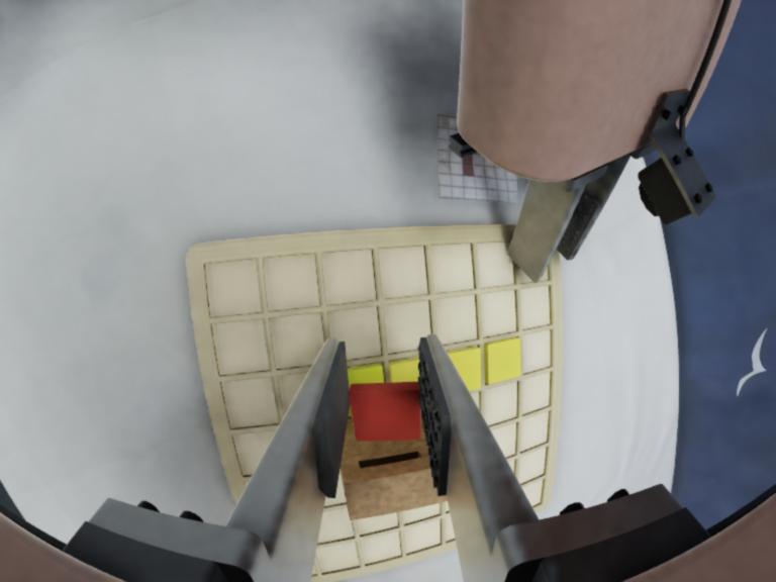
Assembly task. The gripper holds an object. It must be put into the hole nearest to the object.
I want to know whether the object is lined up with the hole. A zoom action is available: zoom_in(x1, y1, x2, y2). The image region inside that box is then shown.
zoom_in(330, 370, 500, 540)
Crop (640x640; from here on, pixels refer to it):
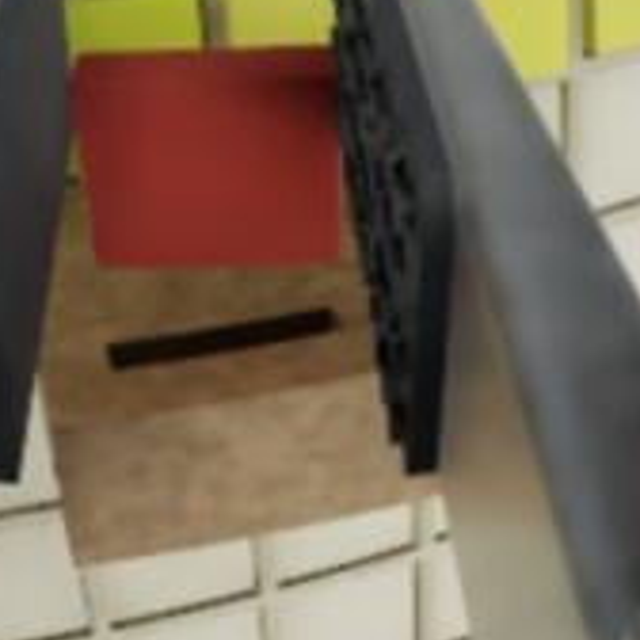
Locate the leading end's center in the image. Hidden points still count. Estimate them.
(218, 252)
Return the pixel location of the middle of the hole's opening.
(225, 339)
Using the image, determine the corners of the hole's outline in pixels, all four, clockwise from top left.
(104, 344), (331, 306), (346, 329), (112, 370)
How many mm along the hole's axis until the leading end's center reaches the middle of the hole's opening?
13.0 mm
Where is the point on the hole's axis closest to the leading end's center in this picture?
(215, 237)
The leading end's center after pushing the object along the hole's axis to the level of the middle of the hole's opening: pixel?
(228, 355)
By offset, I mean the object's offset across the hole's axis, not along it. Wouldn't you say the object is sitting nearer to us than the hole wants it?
Yes
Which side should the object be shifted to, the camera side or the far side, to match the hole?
The far side, 3.7 mm.
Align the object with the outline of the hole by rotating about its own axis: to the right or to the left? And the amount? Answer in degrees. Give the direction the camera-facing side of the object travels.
right, 14 deg
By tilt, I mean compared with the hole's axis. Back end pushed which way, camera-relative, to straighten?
Away from the camera.
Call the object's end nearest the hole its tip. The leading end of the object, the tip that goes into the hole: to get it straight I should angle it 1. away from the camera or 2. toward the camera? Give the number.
2
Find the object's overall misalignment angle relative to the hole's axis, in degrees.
19 deg
